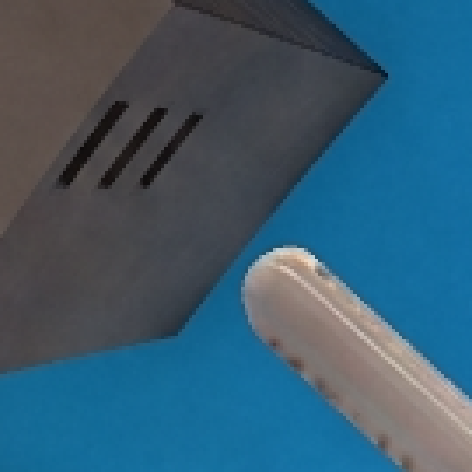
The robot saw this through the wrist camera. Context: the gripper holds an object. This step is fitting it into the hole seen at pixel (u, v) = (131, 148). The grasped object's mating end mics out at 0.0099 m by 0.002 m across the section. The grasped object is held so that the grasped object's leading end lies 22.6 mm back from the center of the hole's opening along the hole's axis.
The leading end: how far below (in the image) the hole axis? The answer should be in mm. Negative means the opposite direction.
-0.3

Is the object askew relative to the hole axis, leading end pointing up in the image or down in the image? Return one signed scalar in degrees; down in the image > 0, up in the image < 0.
+0.7

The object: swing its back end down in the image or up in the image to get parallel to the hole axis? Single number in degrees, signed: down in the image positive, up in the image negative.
+0.7

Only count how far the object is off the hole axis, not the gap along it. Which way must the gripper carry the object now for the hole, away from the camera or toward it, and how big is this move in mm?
Away from the camera, 7.6 mm.

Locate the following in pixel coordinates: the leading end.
(255, 263)

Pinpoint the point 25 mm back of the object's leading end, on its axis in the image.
(427, 422)

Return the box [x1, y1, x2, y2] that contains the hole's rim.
[94, 107, 169, 188]

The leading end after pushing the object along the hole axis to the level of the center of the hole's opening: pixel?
(115, 128)

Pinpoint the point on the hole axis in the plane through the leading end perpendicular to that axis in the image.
(266, 278)

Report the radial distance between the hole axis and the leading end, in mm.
7.6 mm
